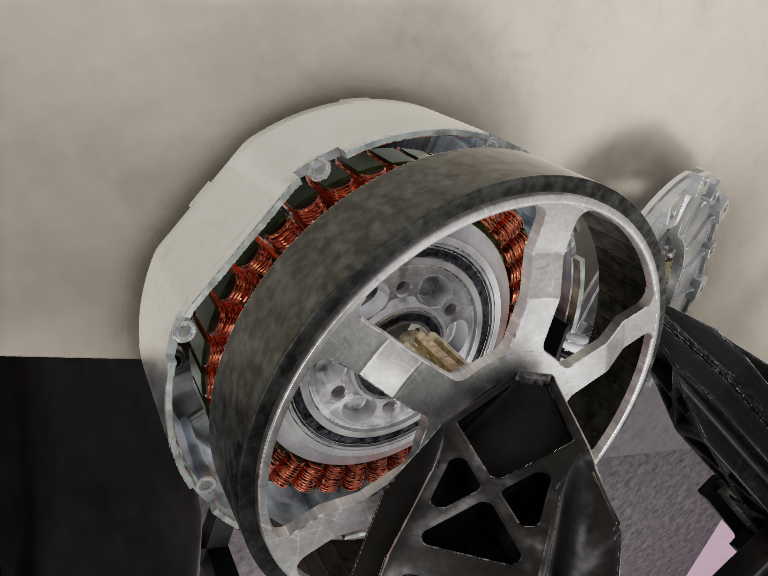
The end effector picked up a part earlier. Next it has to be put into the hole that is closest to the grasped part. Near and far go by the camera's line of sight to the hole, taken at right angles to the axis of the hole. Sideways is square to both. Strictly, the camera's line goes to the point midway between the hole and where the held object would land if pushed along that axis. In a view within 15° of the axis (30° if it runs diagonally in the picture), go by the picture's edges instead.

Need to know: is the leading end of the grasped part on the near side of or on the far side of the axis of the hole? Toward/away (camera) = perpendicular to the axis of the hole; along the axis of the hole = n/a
near side
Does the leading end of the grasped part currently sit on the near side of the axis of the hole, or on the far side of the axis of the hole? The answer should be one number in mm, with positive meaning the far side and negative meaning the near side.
-3.4
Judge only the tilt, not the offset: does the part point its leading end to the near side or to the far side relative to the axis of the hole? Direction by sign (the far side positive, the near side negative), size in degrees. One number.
-1
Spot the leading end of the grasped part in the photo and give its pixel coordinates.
(407, 342)
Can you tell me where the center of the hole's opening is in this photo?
(400, 355)
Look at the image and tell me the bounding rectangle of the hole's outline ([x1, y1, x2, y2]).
[368, 323, 431, 386]
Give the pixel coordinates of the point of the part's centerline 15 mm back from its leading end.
(449, 384)
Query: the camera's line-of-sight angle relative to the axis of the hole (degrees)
46°
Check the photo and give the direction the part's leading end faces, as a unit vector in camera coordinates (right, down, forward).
[-0.49, -0.44, 0.75]
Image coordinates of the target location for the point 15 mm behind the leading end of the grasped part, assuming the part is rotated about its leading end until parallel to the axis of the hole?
(449, 384)
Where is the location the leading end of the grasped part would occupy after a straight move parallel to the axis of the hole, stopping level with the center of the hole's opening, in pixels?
(402, 337)
